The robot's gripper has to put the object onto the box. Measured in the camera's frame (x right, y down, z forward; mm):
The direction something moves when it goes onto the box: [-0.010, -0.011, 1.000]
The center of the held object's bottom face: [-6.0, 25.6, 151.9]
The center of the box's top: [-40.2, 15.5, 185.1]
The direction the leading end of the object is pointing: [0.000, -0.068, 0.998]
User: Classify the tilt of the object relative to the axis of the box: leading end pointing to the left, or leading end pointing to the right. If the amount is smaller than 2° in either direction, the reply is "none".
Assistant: none
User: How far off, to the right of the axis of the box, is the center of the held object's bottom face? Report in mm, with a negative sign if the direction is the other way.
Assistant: 34
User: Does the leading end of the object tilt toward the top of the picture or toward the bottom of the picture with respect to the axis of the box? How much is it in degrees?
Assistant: up, 3°
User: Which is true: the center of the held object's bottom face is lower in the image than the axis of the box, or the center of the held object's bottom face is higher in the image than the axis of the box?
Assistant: lower
